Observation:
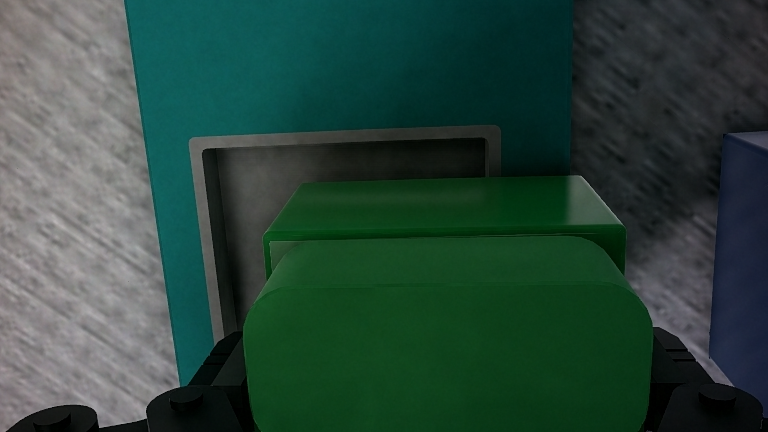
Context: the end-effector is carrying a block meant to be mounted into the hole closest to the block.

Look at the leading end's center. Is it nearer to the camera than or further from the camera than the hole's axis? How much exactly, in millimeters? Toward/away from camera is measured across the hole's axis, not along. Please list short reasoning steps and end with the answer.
Leading end at (442, 310), hole at (351, 278)
Gap along the axis ≈ 1.9 mm
Pushed straight in, it lands at (441, 307)
Its miss has a component of 18.0 px further from the camera
Scale that way ≈ 3.95 px/mm
Offset = 18.0 / 3.95 = 4.6 mm
=> 4.6 mm further
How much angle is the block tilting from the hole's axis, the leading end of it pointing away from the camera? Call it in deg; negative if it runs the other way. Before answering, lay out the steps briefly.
If it were straight, the block would be seen about 24° from end-on
It's seen about 24° from end-on
Its back end leans 24 - 24 = 0°
=> 0
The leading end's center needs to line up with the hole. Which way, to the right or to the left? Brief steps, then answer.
Leading end at (442, 310), hole at (351, 278)
Gap along the axis ≈ 1.9 mm
Pushed straight in, it lands at (441, 307)
Its miss has a component of 93.1 px to the right
Scale that way ≈ 4.25 px/mm
Offset = 93.1 / 4.25 = 21.9 mm
=> left
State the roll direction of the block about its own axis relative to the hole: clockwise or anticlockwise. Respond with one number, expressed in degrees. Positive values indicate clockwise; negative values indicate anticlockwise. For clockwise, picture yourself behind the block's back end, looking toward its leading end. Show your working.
Across its leading end, its midline runs from (307, 312) to (580, 309)
Matched to the hole, that would run from (308, 313) to (580, 308)
So it's rolled about 1° clockwise
=> 1
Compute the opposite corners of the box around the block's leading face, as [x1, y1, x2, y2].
[297, 174, 585, 429]
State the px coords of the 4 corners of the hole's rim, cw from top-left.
(200, 148), (488, 136), (491, 398), (232, 401)
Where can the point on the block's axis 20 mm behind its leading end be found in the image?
(443, 350)
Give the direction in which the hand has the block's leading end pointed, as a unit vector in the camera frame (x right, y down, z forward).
[0.07, -0.28, 0.96]
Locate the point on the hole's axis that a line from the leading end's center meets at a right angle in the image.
(350, 281)
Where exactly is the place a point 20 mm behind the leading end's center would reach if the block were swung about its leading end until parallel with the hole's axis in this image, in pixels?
(443, 350)
